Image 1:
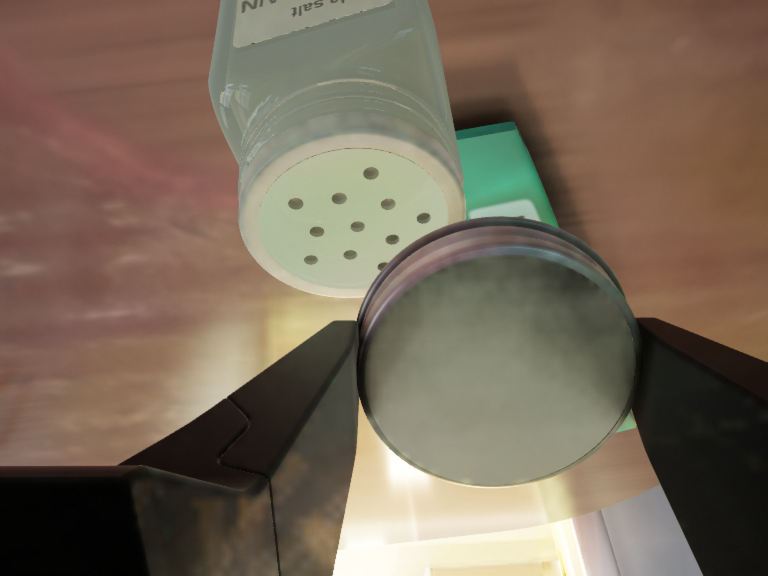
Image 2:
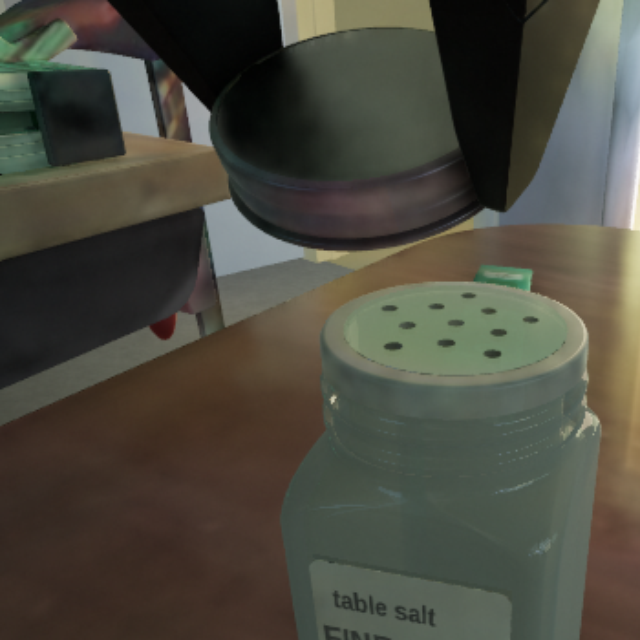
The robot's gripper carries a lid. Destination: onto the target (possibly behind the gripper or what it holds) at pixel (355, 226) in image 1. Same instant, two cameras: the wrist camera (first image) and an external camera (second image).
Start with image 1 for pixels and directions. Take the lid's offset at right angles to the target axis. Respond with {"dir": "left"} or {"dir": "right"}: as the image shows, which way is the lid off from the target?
{"dir": "right"}

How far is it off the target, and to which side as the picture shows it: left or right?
19.0 mm to the right

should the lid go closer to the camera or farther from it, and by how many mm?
closer to the camera, 12.4 mm

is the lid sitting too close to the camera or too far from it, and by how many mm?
too far from the camera, 12.4 mm

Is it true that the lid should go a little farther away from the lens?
No

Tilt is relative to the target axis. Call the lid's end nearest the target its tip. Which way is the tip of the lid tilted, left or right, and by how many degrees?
Right, 3 degrees

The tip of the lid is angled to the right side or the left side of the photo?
It is angled to the right side.

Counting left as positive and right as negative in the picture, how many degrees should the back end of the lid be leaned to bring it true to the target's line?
-3°

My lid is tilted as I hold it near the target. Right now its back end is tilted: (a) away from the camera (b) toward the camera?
b
